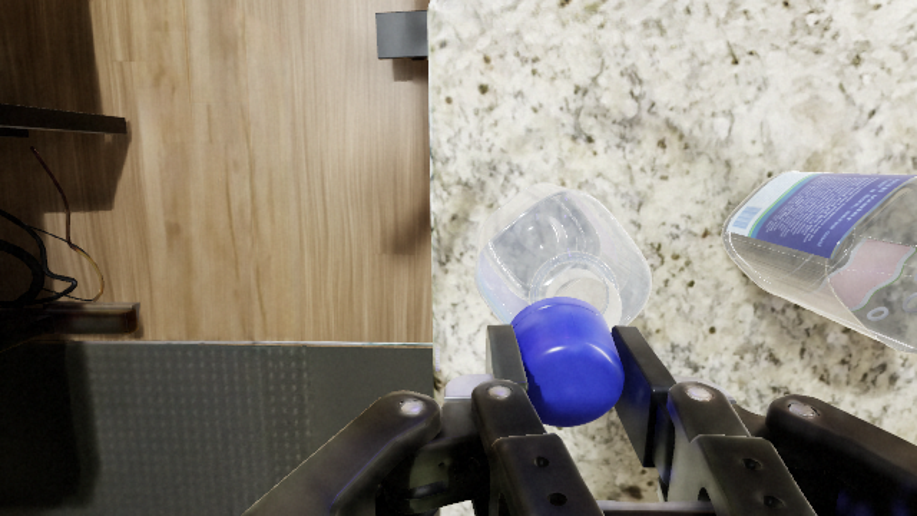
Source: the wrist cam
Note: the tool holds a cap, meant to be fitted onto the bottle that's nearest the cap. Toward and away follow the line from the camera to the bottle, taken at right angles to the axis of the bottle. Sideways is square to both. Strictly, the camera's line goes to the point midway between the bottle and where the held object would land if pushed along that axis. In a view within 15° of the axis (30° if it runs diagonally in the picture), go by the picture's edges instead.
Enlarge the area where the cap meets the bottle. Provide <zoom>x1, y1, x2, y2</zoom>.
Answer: <zoom>440, 180, 700, 440</zoom>
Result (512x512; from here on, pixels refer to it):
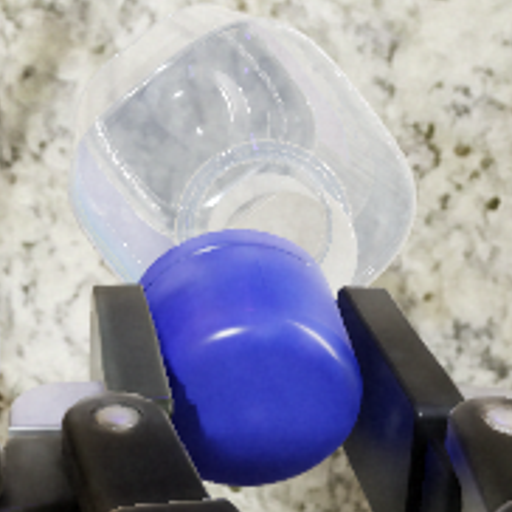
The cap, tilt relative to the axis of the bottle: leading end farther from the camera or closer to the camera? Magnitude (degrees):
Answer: 19° closer
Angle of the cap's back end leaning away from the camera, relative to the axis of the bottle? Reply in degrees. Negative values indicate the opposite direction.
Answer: 19
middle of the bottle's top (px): [281, 254]
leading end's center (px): [229, 313]
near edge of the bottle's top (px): [247, 188]
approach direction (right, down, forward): [0.05, -0.16, 0.99]
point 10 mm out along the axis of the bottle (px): [291, 270]
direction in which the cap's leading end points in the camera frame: [-0.01, -0.48, 0.87]
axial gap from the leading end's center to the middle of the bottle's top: 22.0 mm
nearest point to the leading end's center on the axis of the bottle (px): [305, 290]
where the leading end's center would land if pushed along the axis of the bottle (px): [214, 275]
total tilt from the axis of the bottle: 20°
